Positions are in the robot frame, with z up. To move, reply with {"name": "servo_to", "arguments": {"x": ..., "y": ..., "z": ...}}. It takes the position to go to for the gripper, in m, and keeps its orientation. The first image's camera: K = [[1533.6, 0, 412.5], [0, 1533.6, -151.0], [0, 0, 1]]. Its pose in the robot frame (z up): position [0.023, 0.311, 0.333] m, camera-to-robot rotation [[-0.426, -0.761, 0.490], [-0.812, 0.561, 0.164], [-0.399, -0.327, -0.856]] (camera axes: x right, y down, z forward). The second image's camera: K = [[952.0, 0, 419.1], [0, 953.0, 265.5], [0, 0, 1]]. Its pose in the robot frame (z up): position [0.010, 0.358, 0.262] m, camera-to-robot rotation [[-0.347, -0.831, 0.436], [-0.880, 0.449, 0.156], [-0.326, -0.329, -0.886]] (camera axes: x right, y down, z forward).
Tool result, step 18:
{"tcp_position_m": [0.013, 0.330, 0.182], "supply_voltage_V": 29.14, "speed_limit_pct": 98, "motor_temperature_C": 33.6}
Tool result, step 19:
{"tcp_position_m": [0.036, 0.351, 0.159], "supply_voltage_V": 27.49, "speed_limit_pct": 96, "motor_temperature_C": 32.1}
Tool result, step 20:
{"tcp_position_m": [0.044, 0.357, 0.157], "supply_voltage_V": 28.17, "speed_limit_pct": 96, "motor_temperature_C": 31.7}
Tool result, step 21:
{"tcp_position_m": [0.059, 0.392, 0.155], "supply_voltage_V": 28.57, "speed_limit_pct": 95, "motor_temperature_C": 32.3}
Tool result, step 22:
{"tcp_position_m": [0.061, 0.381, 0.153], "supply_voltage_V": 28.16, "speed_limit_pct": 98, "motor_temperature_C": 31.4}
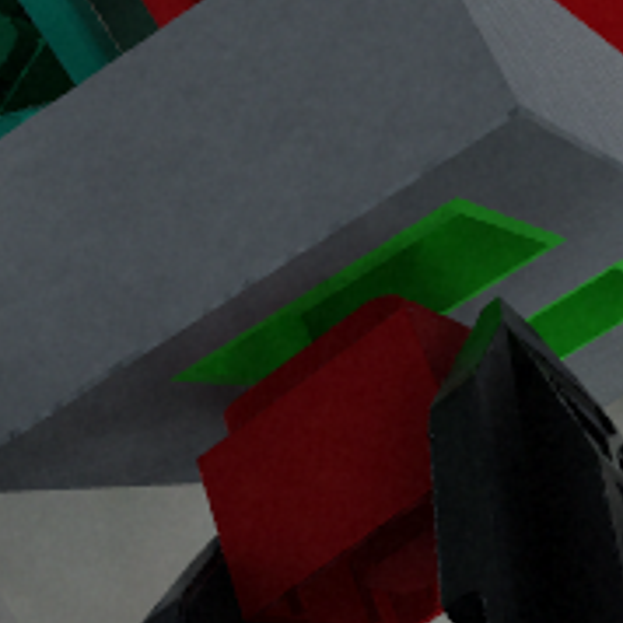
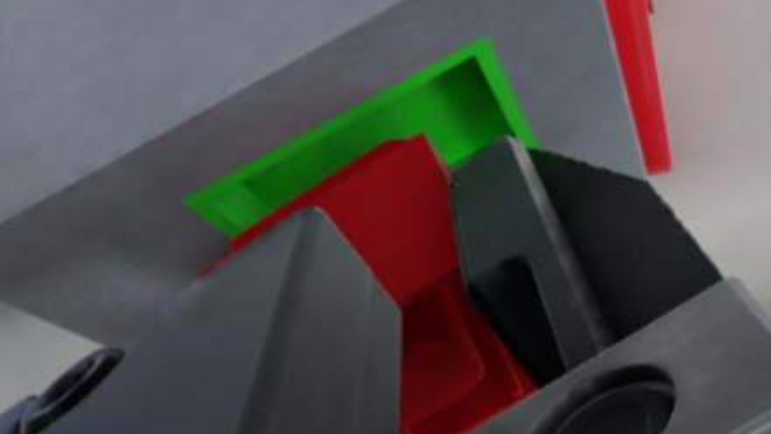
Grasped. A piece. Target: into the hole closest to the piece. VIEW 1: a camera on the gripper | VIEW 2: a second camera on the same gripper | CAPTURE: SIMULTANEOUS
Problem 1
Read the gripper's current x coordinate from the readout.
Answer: 0.061 m
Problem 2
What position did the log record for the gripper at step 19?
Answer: [0.036, 0.351, 0.159]
